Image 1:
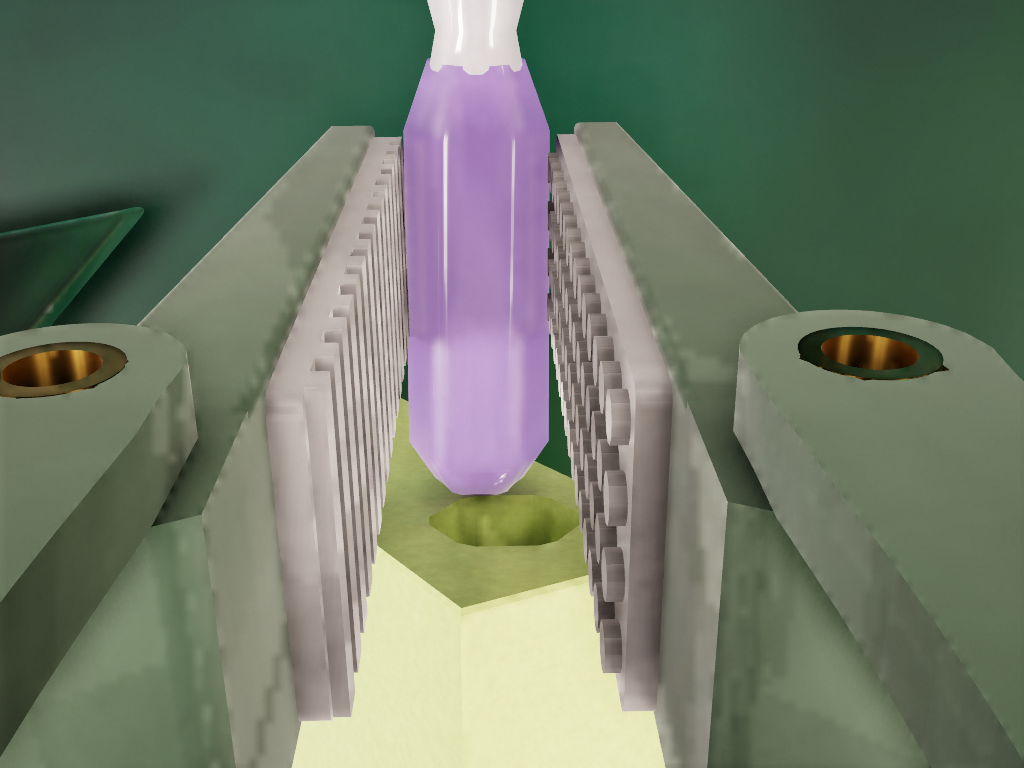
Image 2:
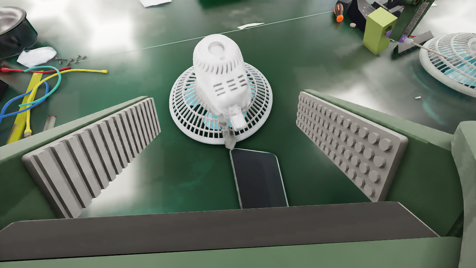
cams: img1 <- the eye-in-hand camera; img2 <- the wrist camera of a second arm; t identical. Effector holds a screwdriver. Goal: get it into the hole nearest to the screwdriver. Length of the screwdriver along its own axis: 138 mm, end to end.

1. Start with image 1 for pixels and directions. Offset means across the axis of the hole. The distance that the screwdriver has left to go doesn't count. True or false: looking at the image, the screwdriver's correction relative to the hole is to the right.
True
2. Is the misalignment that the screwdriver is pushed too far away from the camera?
Yes
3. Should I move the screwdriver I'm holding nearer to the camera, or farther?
I should move it nearer.
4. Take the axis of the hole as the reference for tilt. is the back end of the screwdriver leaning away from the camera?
no
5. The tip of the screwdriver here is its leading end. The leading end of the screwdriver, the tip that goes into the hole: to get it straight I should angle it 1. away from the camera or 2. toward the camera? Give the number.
2
